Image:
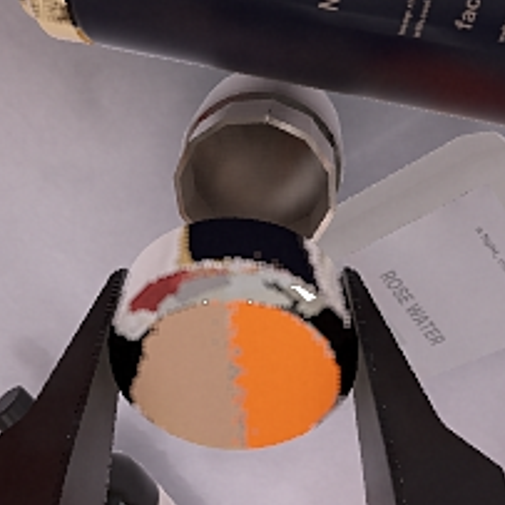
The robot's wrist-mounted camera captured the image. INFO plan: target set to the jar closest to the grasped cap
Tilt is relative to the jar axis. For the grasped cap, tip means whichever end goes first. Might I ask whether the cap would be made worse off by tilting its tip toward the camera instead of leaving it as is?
Yes
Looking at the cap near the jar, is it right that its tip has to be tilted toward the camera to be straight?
No
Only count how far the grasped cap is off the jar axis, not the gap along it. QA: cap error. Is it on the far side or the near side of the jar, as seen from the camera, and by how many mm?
Far side, 10 mm
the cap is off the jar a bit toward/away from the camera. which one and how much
away, 10 mm
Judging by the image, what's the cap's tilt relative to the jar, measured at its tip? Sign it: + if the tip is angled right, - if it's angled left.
-8°
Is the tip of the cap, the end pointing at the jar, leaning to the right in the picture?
No
